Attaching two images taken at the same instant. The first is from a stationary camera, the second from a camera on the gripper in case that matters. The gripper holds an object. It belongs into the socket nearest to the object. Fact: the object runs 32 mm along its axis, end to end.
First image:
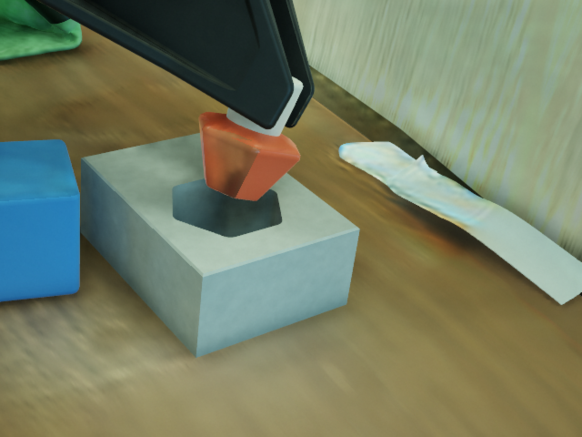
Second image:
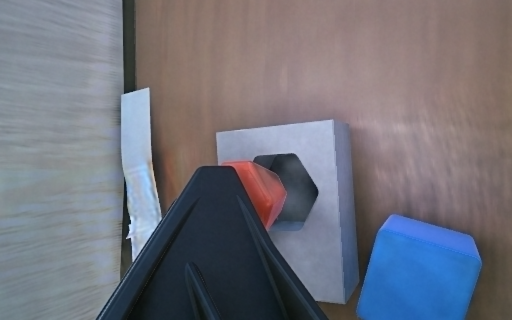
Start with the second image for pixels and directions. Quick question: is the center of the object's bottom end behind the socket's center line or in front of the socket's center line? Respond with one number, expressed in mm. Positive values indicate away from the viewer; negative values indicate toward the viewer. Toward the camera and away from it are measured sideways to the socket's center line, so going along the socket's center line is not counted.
0

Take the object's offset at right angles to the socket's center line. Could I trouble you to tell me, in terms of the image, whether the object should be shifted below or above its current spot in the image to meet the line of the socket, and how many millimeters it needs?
Below, 1 mm

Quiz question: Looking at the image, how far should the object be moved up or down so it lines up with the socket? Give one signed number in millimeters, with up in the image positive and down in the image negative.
-1 mm

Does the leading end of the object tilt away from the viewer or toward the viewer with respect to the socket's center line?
toward

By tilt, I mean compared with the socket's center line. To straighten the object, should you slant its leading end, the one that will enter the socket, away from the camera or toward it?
away
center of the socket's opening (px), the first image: (226, 204)
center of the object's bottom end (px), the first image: (230, 190)
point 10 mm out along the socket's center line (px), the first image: (229, 170)
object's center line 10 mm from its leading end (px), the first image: (243, 154)
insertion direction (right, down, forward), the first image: [-0.11, 0.85, 0.51]
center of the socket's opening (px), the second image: (277, 192)
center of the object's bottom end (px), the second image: (271, 192)
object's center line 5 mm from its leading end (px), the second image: (261, 194)
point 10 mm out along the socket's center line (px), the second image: (265, 195)
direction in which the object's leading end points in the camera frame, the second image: [0.72, -0.12, 0.68]
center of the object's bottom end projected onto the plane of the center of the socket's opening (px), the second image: (276, 190)
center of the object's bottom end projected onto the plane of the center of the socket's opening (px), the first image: (228, 205)
